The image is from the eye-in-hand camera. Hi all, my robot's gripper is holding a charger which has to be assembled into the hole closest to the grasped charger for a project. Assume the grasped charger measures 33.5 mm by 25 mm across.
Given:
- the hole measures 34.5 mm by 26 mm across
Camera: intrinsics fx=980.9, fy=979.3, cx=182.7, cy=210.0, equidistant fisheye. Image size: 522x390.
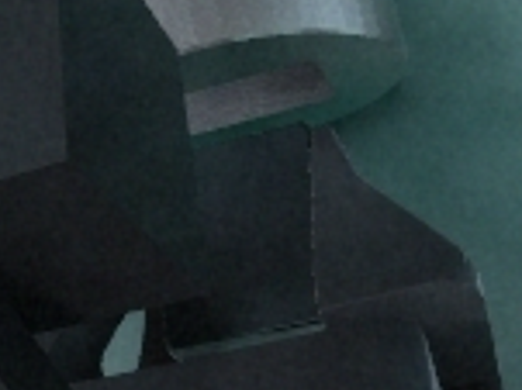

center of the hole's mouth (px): [240, 102]
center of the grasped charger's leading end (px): [242, 160]
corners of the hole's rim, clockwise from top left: [132, 109], [313, 58], [339, 95], [178, 139]
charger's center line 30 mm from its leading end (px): [262, 301]
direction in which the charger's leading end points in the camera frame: [-0.11, -0.92, 0.38]
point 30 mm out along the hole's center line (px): [271, 254]
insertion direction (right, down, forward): [-0.18, -0.96, 0.20]
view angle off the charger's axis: 65°
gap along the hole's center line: 0.8 cm
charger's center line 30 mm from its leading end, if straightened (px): [271, 305]
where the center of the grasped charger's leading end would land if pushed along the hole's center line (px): [234, 124]
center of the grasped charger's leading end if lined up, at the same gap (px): [248, 140]

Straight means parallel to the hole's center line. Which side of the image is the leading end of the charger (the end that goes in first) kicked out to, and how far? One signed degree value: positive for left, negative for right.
-3°

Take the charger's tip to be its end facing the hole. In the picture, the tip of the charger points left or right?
right

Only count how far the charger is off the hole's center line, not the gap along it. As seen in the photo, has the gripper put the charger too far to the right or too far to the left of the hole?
It has put it too far to the left.

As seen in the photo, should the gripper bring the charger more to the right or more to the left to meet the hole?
It should bring it more to the right.

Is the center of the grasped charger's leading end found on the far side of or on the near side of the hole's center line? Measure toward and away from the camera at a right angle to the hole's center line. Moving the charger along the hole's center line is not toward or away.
far side

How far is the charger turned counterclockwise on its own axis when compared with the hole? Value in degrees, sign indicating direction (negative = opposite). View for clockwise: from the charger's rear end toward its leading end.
-1

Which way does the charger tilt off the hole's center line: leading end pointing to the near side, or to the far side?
far side

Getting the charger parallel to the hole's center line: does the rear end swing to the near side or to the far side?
far side

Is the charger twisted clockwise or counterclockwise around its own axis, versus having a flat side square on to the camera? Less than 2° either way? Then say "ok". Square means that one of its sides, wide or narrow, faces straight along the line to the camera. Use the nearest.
counterclockwise
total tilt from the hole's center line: 11°
